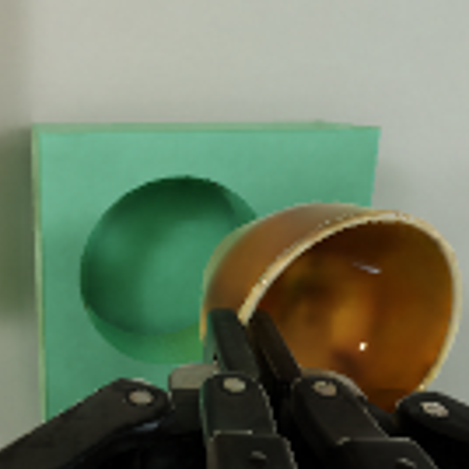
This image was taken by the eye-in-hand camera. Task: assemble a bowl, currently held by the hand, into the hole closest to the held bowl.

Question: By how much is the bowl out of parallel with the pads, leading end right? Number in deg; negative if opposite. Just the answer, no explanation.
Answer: -20
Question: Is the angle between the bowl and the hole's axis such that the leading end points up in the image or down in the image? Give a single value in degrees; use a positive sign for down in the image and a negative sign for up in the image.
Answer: -6
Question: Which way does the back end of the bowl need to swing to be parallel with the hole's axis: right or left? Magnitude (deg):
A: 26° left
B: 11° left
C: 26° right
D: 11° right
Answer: B
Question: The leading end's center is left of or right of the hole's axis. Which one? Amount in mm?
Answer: Right, 23.0 mm
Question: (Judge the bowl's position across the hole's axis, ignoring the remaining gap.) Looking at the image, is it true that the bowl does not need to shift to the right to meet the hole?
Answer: Yes
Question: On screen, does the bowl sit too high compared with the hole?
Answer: Yes
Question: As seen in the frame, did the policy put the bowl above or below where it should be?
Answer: Above
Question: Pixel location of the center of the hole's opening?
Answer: [176, 274]
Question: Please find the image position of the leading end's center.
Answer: [251, 273]
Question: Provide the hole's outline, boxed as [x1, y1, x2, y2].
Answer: [79, 176, 269, 365]
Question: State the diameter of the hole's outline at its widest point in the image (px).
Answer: 197 px
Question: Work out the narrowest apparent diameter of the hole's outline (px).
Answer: 181 px
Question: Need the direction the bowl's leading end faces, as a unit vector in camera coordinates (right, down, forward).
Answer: [-0.32, -0.39, 0.86]
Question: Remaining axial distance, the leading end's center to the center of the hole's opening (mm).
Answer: Hard to tell at this size: about 0 to 16 mm. A closer look would settle it.
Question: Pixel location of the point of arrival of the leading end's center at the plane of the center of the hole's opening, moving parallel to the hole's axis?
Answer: [242, 266]
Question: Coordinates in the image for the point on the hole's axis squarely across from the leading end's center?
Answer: [183, 282]
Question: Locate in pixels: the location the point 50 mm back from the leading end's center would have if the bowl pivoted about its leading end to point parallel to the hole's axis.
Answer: [320, 325]
